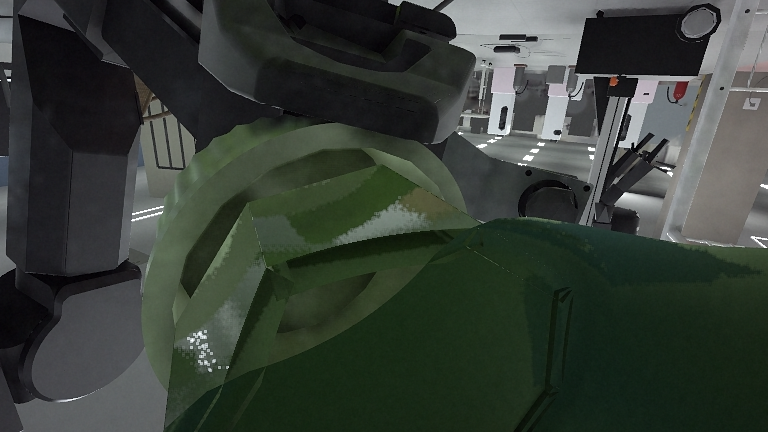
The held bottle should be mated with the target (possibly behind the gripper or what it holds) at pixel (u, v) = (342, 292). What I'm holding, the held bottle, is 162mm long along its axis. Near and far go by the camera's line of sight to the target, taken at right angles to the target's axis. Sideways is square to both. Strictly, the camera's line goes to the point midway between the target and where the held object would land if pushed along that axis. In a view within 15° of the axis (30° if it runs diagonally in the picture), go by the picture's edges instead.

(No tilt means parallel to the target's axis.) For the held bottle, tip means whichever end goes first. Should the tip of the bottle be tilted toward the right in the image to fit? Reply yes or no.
no
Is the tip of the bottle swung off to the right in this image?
Yes.
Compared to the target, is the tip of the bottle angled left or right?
Right.
